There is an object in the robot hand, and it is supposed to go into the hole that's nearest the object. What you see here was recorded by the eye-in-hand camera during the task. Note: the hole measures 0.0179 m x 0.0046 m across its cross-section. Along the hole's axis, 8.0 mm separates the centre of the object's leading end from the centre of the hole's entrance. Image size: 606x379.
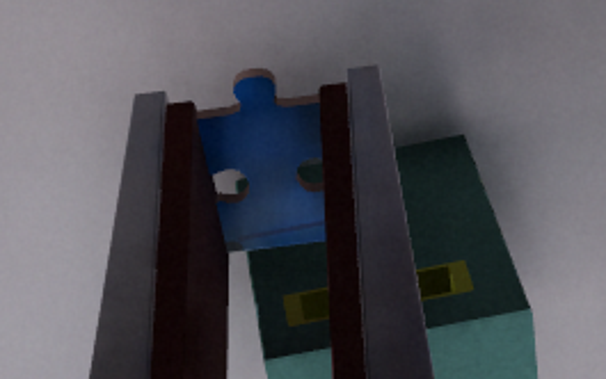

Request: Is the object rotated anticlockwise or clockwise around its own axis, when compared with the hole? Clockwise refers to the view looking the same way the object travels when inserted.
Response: clockwise
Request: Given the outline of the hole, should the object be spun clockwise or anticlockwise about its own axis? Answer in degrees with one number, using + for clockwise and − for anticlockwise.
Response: -5.7
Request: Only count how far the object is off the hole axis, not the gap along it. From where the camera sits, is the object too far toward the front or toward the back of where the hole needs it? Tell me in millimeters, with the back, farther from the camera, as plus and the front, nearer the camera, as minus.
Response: +2.6 mm
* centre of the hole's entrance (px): (377, 293)
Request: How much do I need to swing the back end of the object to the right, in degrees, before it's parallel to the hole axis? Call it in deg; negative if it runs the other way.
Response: -0.3
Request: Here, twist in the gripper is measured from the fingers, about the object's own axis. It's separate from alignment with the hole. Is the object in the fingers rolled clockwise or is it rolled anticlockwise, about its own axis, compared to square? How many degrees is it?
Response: 1.5° anticlockwise
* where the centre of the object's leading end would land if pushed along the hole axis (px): (296, 292)
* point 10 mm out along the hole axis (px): (366, 227)
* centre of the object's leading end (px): (285, 241)
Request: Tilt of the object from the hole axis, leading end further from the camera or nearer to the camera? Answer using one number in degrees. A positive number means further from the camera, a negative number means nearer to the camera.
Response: 4.1
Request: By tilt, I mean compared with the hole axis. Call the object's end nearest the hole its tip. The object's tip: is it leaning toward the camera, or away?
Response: away
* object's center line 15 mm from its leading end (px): (266, 143)
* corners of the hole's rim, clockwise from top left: (299, 295), (448, 266), (456, 290), (304, 320)
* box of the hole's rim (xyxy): [299, 266, 456, 320]
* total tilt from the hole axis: 4.1°
